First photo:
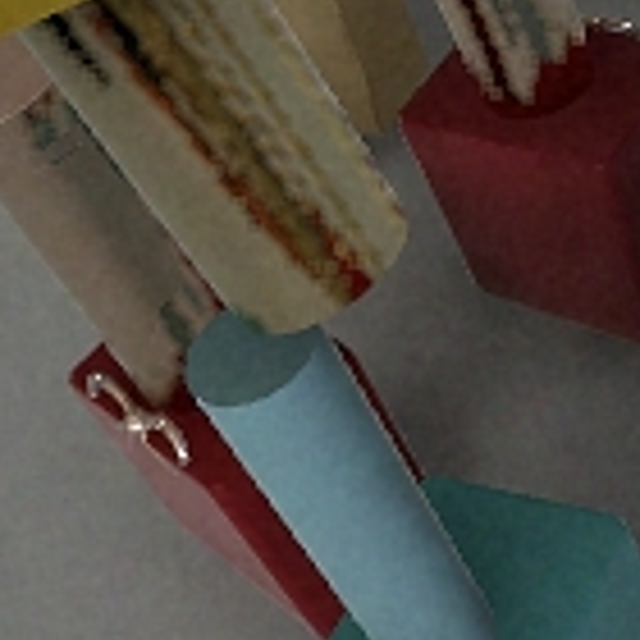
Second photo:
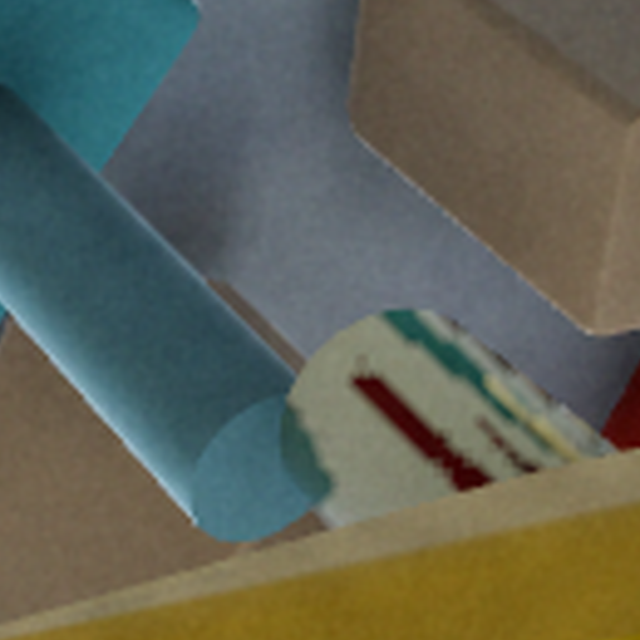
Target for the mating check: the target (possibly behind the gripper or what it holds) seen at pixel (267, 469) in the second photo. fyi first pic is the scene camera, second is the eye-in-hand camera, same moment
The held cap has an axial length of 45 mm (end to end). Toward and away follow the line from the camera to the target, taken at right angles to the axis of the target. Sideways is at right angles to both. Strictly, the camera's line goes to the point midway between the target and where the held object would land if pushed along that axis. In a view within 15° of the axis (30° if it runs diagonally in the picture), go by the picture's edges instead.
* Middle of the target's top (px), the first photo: (250, 348)
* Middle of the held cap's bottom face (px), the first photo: (320, 263)
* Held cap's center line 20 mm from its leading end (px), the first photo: (141, 10)
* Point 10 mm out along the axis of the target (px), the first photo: (180, 241)
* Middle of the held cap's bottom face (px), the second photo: (387, 417)
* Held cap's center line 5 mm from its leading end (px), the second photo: (429, 456)
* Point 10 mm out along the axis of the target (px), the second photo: (367, 575)
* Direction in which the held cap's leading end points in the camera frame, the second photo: [-0.52, -0.34, 0.78]
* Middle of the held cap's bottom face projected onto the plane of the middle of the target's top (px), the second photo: (366, 396)
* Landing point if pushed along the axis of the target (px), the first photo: (333, 286)

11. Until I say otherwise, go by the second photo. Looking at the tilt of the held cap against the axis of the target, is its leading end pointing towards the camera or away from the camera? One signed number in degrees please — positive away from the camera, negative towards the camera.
12

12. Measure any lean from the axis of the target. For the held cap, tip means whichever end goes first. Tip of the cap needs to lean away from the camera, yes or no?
No

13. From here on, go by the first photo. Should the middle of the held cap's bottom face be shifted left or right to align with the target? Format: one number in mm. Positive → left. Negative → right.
6.5
